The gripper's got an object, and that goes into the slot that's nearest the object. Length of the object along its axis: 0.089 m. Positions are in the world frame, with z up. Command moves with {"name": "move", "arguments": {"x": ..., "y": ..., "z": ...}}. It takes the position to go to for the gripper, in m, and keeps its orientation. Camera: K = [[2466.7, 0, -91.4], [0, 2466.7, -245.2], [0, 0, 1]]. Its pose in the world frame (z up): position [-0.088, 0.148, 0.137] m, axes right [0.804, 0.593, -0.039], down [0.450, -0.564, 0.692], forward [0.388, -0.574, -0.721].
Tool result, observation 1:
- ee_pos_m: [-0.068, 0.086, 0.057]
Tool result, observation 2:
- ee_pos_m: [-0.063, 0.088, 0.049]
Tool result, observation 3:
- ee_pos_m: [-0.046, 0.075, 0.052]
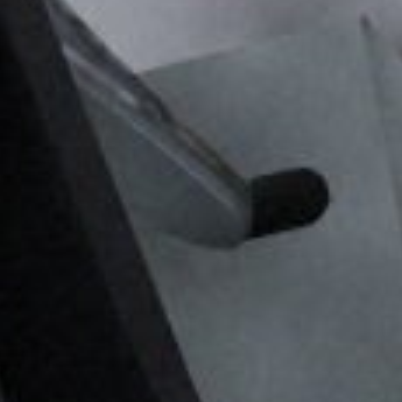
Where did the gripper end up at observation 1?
[-0.068, 0.086, 0.057]
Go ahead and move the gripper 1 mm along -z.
{"name": "move", "arguments": {"x": -0.046, "y": 0.075, "z": 0.051}}
